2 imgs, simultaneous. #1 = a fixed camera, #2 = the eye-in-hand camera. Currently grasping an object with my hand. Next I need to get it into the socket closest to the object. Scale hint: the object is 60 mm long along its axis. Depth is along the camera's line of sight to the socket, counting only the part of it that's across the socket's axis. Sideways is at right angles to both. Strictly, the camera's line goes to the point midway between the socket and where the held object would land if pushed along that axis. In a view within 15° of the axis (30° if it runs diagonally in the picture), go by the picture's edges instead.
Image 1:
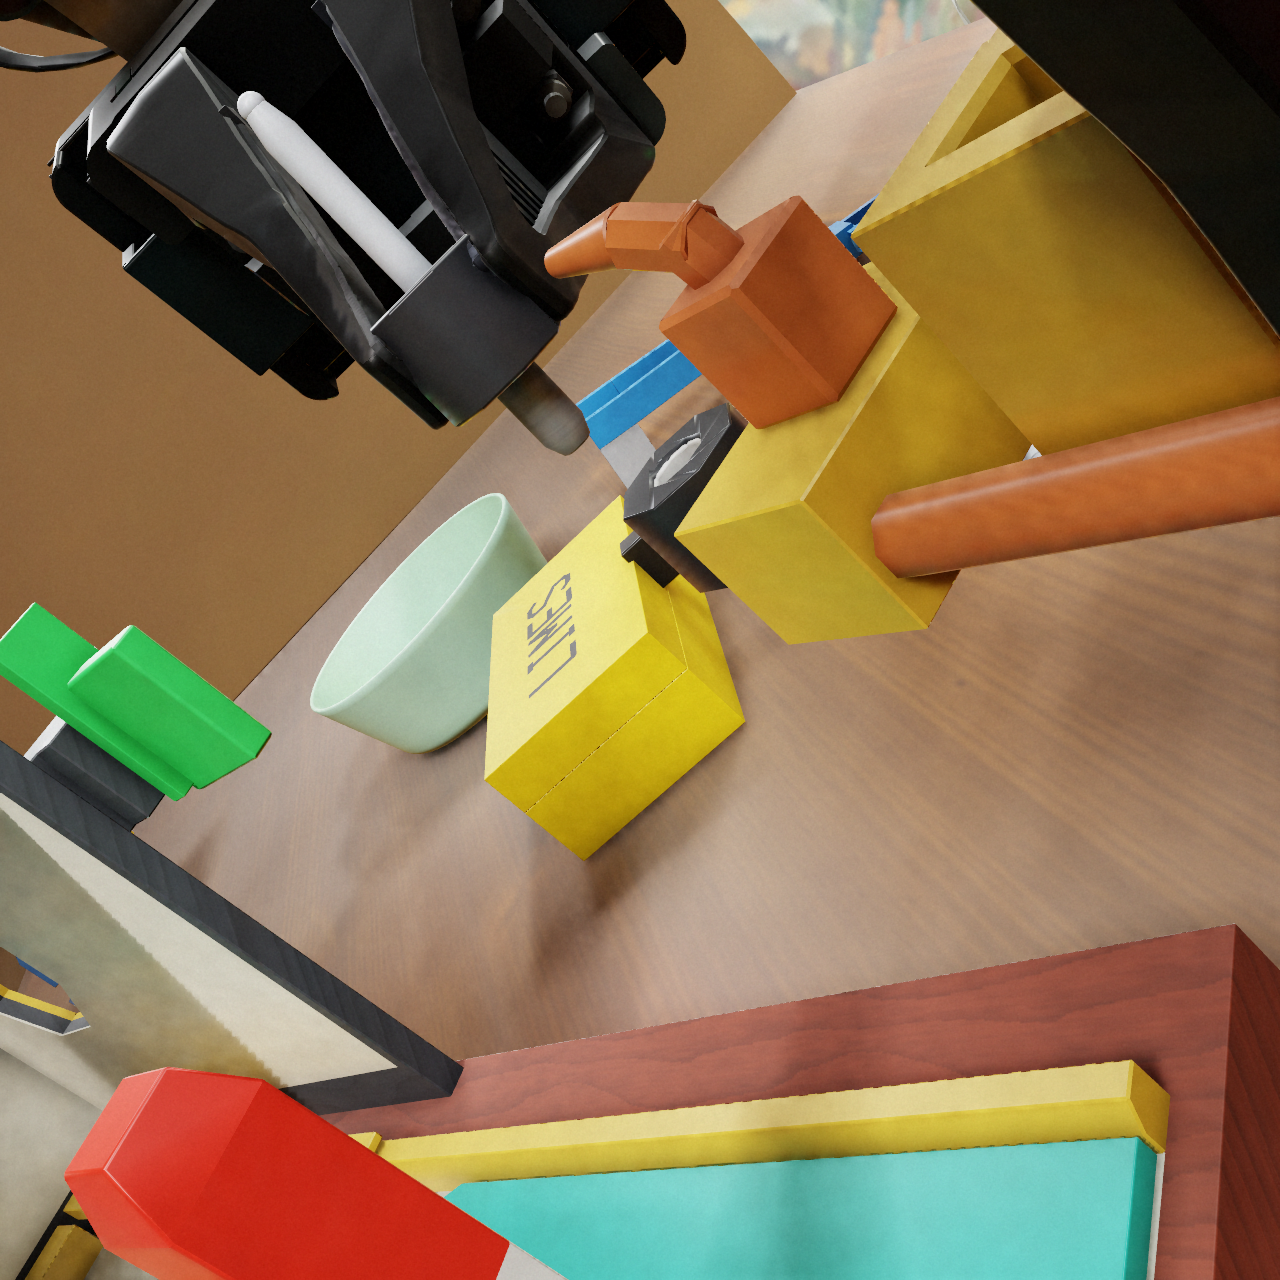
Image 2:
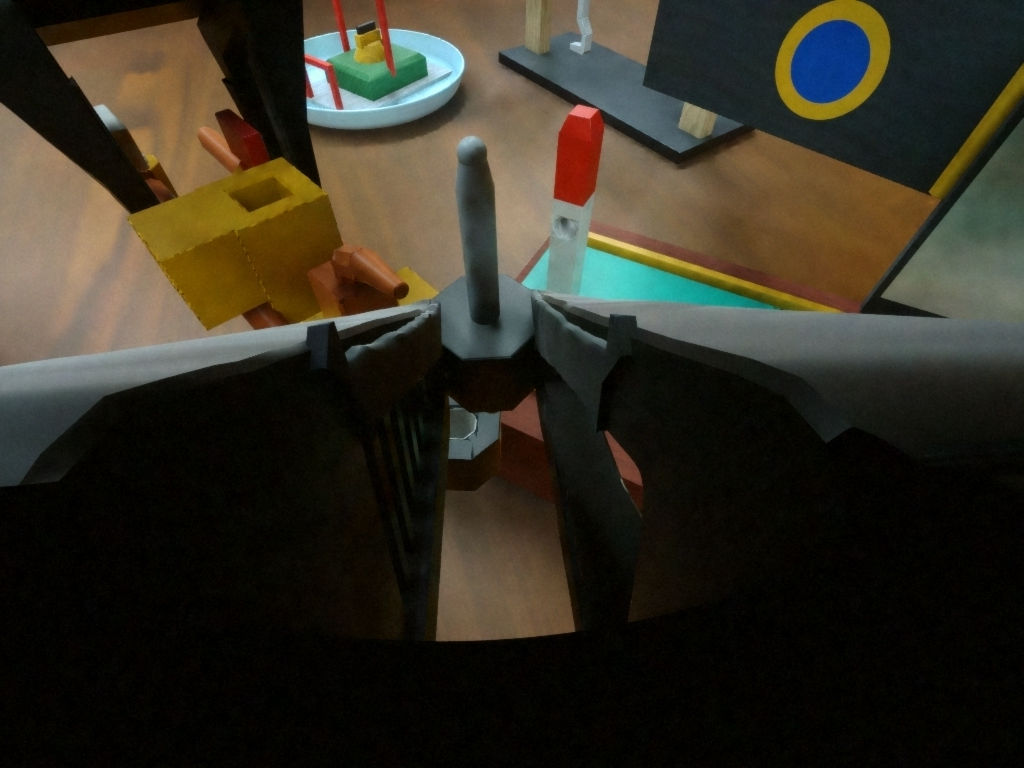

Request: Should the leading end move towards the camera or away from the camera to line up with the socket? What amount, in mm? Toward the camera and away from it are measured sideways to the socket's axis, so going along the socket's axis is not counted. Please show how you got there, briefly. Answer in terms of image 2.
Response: Image 2: leading end at (492, 404), socket at (457, 422)
Image 1: leading end at (578, 444), socket at (674, 460)
Let g be the gap along the axis, d the offset away from image 2's camera, and s the offset to the right in image 2
s ≈ 8.1 mm
In image 2 it looks 2.6 mm out along the axis: 0.55 g + 0.83 d - 0.05 s = 2.6
In image 1 it looks 10.9 mm out along the axis: 0.96 g - 0.28 d + 0.03 s = 10.9
Solving: g = 10.2 mm, d = -3.1 mm
So: Away, 3.1 mm
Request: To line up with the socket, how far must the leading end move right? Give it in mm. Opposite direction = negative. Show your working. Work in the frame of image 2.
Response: Leading end at (492, 404), socket at (457, 422)
Gap along the axis ≈ 10.2 mm
Pushed straight in, it lands at (493, 429)
Its miss has a component of 34.5 px right
Scale that way ≈ 4.28 px/mm
Offset = 34.5 / 4.28 = 8.1 mm
So: -8.1
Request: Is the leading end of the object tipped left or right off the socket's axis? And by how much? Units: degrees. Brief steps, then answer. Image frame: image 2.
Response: Leading end at (492, 404)
50 mm back along its center line: (476, 213)
If it were straight, that would be at (483, 195)
The difference has a component of 8.6 px left
At about 7.42 px/mm, that's 8.6 / 7.42 = 1.2 mm
Its rear end leans asin(1.2 / 50) = 1° that way, so its leading end points right
So: Right, 1°
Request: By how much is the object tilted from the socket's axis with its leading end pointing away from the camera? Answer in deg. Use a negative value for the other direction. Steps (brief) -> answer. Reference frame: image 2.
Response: Leading end at (492, 404)
50 mm back along its center line: (476, 213)
If it were straight, that would be at (483, 195)
The difference has a component of 16.3 px towards the camera
At about 4.31 px/mm, that's 16.3 / 4.31 = 3.8 mm
Its rear end leans asin(3.8 / 50) = 4° that way, so its leading end points away from the camera
So: 4
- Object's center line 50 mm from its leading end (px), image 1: (304, 160)
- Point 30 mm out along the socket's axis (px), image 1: (515, 301)
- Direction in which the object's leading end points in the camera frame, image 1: [0.68, 0.68, 0.29]
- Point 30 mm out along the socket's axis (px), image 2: (445, 335)
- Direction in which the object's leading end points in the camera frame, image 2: [0.01, 0.54, 0.84]
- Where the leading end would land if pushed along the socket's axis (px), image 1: (630, 494)
